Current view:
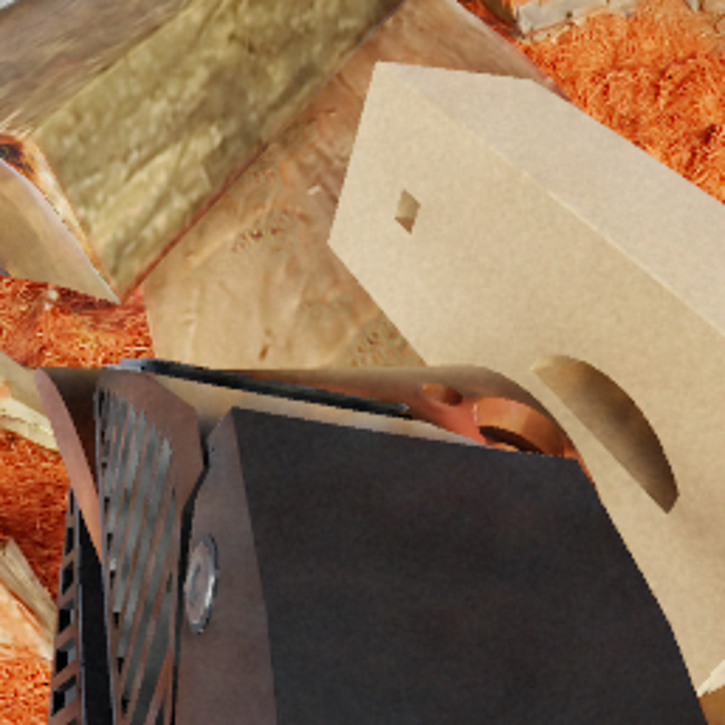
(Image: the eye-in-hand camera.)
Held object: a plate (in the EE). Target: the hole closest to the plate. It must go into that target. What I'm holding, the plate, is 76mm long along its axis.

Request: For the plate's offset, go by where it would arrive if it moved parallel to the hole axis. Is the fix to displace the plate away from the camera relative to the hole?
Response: No
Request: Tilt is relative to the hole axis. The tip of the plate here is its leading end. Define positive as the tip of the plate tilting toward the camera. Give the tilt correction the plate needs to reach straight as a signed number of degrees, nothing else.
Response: 8.6
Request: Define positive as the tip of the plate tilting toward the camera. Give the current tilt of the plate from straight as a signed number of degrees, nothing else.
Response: -8.6
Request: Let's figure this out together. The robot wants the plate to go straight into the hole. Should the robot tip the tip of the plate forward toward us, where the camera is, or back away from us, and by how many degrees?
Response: Forward toward us, 8.6 degrees.
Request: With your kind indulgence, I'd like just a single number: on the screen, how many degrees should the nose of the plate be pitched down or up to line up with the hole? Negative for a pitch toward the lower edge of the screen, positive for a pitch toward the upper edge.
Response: +1.9°
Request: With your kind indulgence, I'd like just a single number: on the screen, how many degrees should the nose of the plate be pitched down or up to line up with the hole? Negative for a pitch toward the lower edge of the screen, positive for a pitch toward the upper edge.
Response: +1.9°
